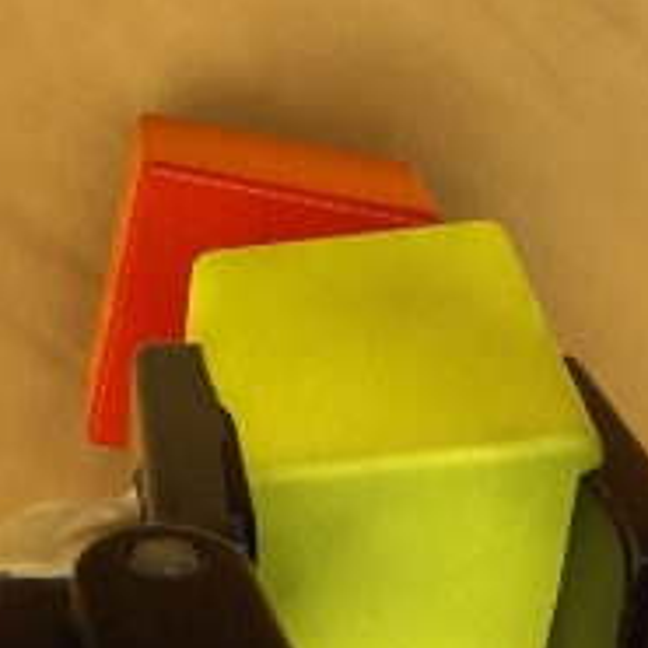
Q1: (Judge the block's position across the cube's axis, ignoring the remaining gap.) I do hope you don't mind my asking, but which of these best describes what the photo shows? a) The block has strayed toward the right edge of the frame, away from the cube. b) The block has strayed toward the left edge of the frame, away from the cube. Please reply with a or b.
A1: a
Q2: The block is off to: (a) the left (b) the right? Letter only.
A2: b
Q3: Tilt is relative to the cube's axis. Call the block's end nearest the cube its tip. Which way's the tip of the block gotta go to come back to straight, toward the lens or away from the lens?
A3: Away
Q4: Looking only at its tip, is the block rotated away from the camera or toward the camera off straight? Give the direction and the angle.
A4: Toward the camera, 16°
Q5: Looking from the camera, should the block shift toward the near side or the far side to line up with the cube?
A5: Far side
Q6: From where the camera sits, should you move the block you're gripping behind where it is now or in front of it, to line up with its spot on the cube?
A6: Behind
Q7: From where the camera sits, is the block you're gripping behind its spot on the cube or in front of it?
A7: In front
